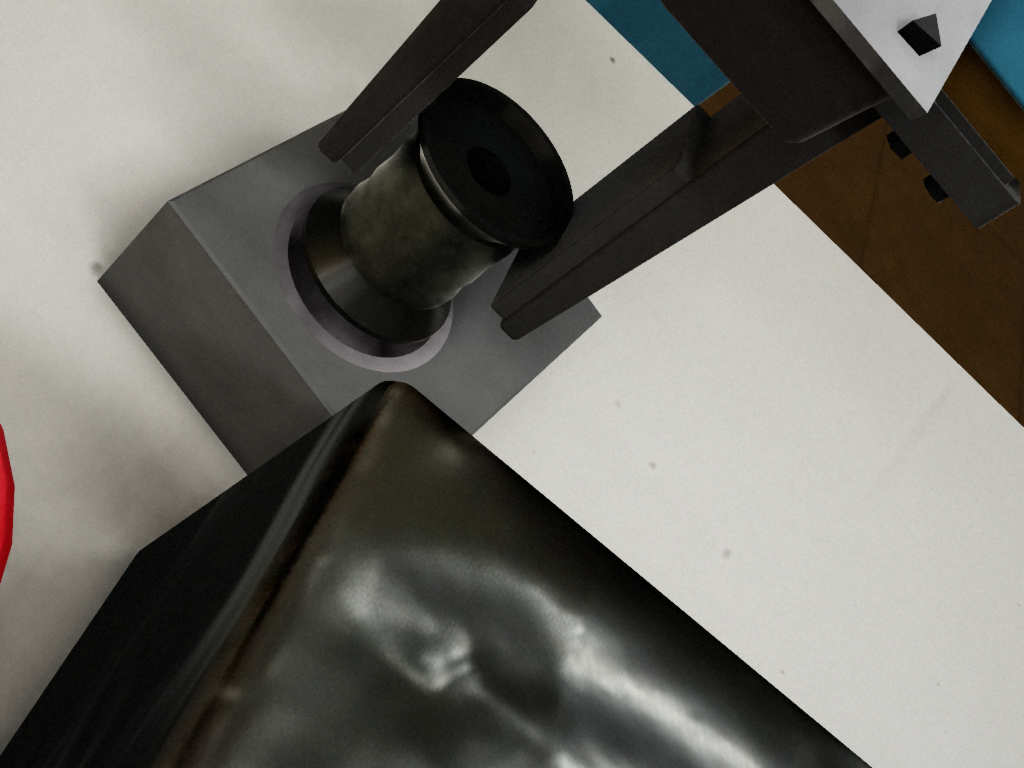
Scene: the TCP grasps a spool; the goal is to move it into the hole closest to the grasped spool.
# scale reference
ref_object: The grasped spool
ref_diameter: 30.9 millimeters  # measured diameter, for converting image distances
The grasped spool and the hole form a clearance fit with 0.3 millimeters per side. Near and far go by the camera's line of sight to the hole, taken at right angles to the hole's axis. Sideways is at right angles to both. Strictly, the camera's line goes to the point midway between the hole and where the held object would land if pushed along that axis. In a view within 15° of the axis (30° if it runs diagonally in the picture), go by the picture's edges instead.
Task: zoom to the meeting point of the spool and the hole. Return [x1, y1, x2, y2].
[220, 80, 590, 450]
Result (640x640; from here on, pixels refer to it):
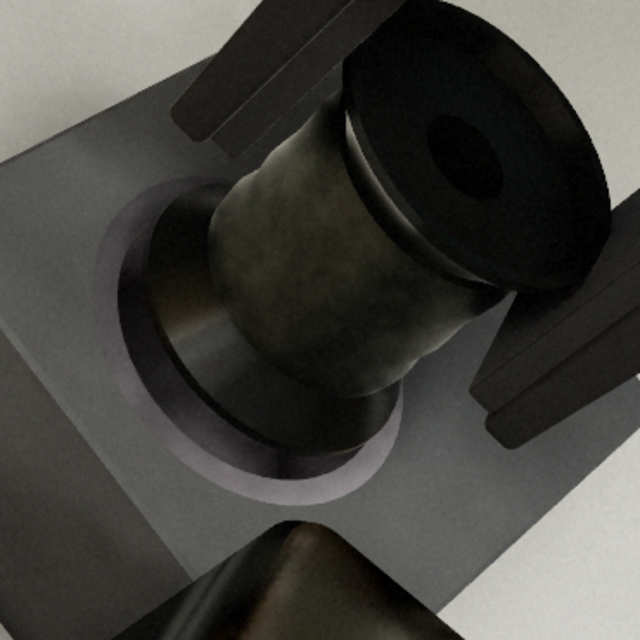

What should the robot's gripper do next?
Swing the spool's tail end 5° closer to the camera, pivoting on its leading end. Shift the spool 0.7 mm closer to the camera. Then slide it straight in.
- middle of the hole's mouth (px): x=255, y=337
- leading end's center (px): x=273, y=320
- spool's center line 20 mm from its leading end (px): x=393, y=219
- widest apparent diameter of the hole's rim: 312 px
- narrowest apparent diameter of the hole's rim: 225 px
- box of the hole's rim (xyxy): [117, 200, 381, 480]
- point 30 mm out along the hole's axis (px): x=427, y=196
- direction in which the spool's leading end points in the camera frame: [-0.64, 0.43, 0.64]
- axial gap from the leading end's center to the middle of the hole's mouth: 2.9 mm
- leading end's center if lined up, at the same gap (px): x=270, y=325
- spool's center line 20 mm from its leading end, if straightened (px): x=385, y=227
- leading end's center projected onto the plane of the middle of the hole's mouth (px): x=258, y=333
